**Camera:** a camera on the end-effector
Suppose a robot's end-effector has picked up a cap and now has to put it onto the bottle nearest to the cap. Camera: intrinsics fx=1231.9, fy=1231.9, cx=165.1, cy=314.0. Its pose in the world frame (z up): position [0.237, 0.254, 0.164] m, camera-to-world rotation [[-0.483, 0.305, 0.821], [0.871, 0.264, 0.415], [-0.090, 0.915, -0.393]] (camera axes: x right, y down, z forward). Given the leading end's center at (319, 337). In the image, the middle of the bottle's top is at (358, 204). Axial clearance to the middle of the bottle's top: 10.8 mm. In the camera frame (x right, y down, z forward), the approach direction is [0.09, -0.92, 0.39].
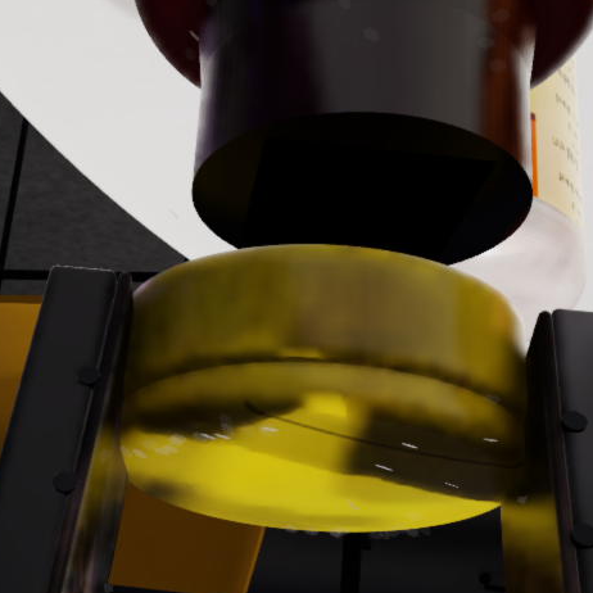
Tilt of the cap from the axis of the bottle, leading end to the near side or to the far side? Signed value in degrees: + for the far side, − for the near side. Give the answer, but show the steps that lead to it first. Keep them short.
If it were straight, the cap would be seen about 67° from end-on
It's seen about 66° from end-on
Its tail end leans 67 - 66 = 1° to the near side, so its leading end points to the far side
Answer: +1

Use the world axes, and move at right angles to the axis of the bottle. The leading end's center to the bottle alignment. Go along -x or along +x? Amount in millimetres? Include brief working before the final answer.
Move right ≈ 3.3 mm, along [-0.58, 0.81, 0.00]
Move to the far side ≈ -8.3 mm, along [0.81, 0.58, 0.00]
x: 3.3 × -0.58 + -8.3 × 0.81 = -8.6 mm
Answer: -x, 8.6 mm

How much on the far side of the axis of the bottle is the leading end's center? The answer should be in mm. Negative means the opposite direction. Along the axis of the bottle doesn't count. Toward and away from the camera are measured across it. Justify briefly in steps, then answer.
Leading end at (319, 337), bottle at (358, 204)
Gap along the axis ≈ 10.8 mm
Pushed straight on, it lands at (323, 241)
Its miss has a component of 38.4 px to the far side
Scale that way ≈ 4.64 px/mm
Offset = 38.4 / 4.64 = 8.3 mm
Answer: +8.3

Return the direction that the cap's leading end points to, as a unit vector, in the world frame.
[0.02, 0.01, -1.00]

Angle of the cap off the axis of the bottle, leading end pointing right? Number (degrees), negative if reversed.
0

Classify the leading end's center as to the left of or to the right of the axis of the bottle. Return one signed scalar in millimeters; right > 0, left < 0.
-3.3

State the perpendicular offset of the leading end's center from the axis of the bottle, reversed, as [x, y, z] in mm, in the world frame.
[-8.7, -2.1, 0.0]

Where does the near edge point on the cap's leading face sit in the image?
(320, 244)

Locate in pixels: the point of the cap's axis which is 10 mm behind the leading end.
(315, 431)

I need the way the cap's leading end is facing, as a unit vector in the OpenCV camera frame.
[0.09, -0.91, 0.41]
